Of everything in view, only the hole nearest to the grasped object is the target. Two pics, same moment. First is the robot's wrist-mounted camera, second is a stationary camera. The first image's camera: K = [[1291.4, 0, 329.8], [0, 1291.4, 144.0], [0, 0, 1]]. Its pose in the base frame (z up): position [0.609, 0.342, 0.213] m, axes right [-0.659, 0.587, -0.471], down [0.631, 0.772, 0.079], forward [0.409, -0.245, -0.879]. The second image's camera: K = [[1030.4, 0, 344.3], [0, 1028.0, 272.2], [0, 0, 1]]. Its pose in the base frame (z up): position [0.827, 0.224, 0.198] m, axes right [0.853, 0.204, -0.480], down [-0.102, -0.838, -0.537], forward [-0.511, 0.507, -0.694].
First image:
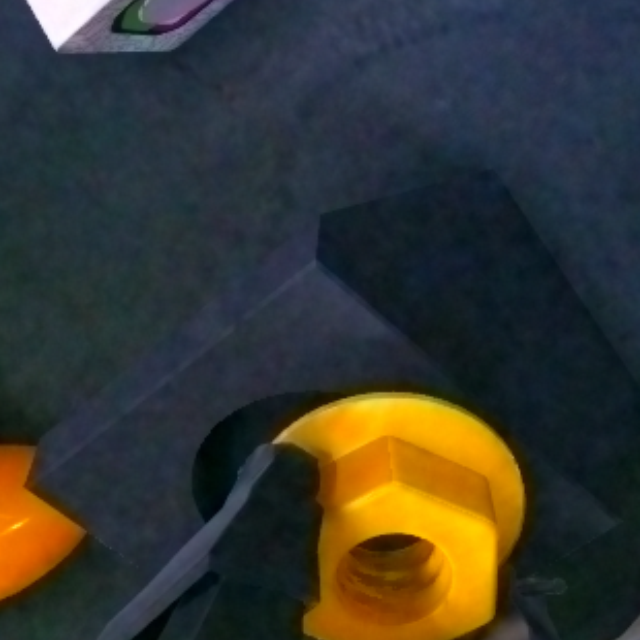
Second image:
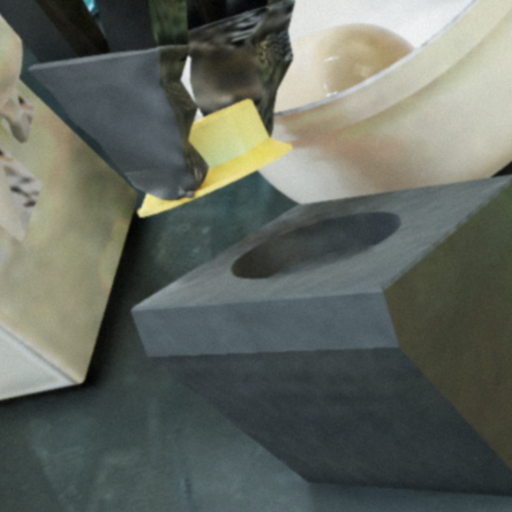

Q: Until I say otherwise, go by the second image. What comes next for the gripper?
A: Swing the grasped object's rear end 6.8° right and 4.4° to the near side, pivoting on its leading end. Move the grasped object 0.0156 m right and 0.0076 m to the near side. Then push it straight in.

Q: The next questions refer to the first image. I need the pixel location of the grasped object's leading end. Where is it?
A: (385, 507)

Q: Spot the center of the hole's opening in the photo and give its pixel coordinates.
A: (319, 489)

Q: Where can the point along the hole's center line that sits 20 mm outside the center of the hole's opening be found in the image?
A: (310, 604)

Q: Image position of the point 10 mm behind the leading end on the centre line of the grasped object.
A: (391, 565)

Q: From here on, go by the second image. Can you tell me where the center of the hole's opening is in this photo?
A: (315, 243)

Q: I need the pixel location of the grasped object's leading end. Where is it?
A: (216, 181)

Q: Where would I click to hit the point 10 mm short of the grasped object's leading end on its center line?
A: (195, 136)

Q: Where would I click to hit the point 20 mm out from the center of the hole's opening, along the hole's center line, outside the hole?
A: (287, 150)

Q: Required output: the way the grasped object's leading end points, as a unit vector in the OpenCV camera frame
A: [0.40, 0.89, 0.21]

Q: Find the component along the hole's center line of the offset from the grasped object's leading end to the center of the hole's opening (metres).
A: 0.0171

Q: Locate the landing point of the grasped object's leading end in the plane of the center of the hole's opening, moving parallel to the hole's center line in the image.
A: (241, 257)

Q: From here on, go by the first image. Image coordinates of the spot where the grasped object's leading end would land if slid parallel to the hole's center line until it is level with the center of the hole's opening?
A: (387, 413)

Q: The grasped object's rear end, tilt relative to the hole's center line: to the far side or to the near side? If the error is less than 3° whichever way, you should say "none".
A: Near side
